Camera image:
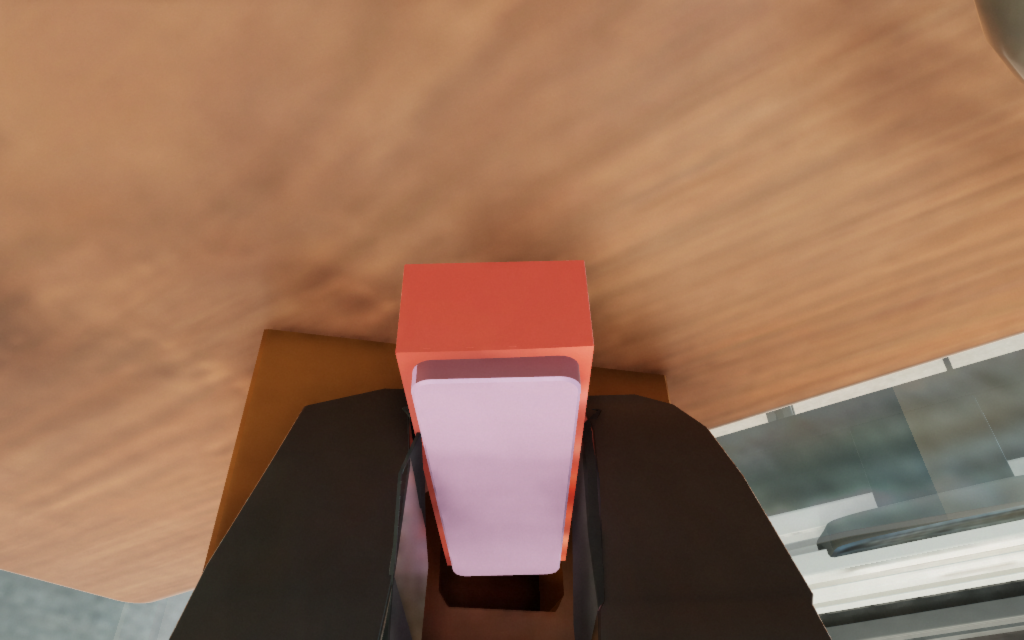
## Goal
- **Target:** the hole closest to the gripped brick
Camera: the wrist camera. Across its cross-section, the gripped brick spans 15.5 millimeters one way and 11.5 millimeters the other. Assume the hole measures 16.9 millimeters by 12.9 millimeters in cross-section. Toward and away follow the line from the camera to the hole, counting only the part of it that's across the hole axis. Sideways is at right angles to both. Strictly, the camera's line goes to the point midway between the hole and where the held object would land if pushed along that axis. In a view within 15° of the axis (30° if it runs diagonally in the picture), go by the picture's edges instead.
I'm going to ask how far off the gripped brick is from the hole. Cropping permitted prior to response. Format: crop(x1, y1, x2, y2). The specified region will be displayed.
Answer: crop(380, 230, 790, 640)
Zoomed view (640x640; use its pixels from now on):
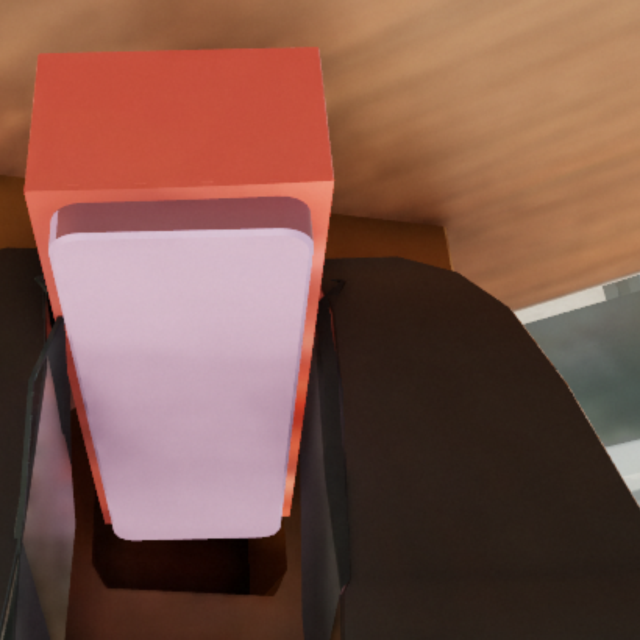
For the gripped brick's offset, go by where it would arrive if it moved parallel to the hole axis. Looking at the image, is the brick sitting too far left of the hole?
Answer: Yes
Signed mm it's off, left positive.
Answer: 1.2 mm
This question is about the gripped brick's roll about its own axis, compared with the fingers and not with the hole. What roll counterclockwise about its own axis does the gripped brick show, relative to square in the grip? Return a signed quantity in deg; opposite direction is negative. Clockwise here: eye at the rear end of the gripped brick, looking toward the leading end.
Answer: 1
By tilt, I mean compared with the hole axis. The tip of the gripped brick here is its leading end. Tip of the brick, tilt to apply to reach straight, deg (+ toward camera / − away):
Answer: 7°
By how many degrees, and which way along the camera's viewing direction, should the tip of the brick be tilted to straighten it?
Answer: 7° toward the camera
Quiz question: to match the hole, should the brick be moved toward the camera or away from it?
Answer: Toward it
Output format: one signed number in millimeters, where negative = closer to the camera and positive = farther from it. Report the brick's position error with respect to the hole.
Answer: 1.9
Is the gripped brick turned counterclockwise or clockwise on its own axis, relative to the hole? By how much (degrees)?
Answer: 0 degrees
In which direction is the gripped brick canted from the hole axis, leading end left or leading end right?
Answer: Right
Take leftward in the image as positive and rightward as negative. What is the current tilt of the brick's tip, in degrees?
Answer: -11°
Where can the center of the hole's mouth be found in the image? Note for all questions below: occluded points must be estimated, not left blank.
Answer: (190, 515)
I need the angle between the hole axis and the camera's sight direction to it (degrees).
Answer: 23 degrees
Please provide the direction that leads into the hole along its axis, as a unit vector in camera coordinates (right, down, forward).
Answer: [-0.22, 0.61, 0.76]
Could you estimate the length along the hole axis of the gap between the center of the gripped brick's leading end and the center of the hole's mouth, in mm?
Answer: 3.1 mm
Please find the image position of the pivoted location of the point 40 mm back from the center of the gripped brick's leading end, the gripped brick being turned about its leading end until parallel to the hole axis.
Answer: (344, 217)
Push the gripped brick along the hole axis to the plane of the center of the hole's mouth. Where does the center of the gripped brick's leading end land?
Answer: (189, 490)
